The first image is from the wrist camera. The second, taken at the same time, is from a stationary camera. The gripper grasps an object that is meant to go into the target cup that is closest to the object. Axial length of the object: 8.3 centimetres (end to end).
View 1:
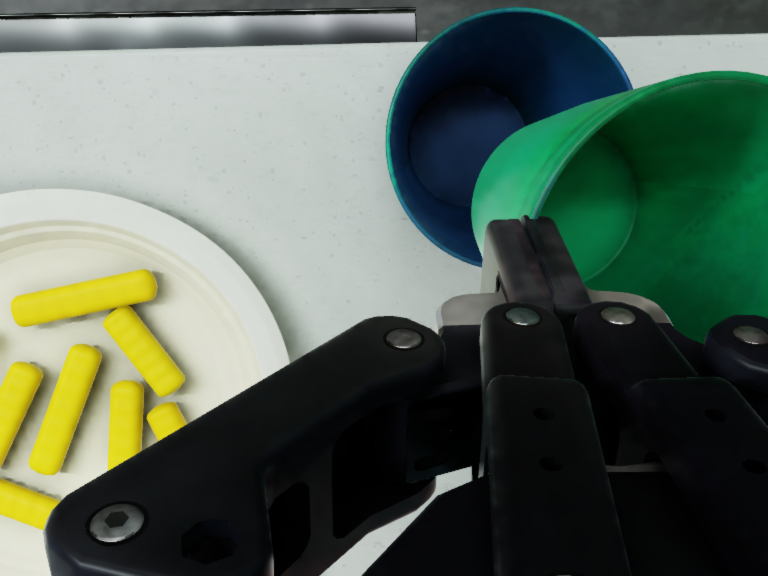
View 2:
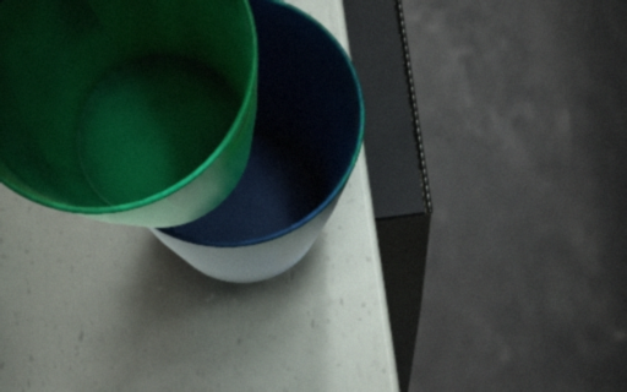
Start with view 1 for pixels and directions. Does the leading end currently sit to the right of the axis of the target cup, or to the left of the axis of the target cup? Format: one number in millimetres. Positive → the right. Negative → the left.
9
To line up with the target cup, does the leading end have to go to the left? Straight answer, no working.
yes
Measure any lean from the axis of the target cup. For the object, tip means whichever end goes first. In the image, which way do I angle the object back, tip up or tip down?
Tip down
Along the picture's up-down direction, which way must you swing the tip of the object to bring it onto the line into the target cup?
Downward
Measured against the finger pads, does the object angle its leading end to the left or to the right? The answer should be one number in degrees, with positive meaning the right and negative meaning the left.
-8.8
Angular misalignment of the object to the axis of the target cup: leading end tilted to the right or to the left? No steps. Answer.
left
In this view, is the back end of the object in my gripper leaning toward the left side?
No
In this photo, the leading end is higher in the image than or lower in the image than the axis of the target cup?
lower
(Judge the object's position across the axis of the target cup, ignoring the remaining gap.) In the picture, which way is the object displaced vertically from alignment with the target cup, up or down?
Down
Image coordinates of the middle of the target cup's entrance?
x=515, y=142
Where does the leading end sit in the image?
x=555, y=207
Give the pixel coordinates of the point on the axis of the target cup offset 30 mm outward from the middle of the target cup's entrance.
x=541, y=139
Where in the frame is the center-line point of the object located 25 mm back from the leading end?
x=590, y=222
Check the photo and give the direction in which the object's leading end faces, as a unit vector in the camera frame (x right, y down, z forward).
[-0.17, -0.25, 0.95]
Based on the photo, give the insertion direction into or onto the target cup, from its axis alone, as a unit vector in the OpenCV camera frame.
[-0.08, -0.15, 0.99]
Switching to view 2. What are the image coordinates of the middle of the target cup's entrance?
x=228, y=116
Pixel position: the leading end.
x=162, y=139
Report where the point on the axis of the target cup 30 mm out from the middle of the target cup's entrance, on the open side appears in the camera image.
x=222, y=78
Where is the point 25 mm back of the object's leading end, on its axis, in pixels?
x=145, y=117
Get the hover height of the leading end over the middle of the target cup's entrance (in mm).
12 mm
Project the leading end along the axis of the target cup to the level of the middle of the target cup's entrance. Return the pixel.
x=165, y=153
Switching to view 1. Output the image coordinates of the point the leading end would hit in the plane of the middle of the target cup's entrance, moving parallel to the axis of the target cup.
x=544, y=204
